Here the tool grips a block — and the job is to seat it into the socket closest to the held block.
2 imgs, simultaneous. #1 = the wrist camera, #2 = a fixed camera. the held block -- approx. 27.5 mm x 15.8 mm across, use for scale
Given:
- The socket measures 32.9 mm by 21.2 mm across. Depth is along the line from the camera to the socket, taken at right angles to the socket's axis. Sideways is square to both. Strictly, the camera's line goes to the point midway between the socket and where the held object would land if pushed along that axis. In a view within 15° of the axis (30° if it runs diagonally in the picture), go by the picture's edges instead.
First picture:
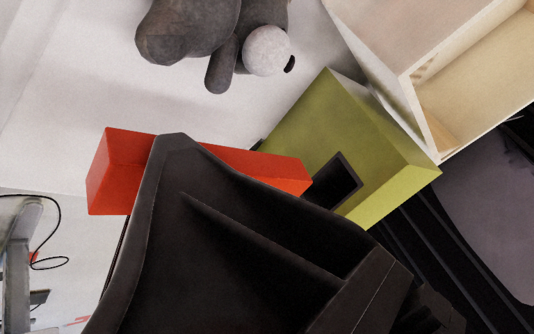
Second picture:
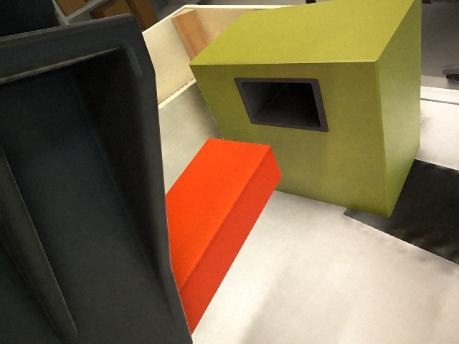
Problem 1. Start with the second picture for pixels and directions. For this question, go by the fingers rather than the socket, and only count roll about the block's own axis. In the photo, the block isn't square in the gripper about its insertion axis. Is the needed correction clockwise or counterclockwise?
Counterclockwise

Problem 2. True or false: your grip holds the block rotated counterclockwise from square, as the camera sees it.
False

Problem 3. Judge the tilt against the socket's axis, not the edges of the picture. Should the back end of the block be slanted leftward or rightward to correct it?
It should be slanted leftward.

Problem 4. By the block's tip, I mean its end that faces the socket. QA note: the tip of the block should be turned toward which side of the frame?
Right

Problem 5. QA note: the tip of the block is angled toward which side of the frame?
Left

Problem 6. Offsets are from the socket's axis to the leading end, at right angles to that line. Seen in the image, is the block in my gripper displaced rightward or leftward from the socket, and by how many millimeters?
Rightward, 1.6 mm

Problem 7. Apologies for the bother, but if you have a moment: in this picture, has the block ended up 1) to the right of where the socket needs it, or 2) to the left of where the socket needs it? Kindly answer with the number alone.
1
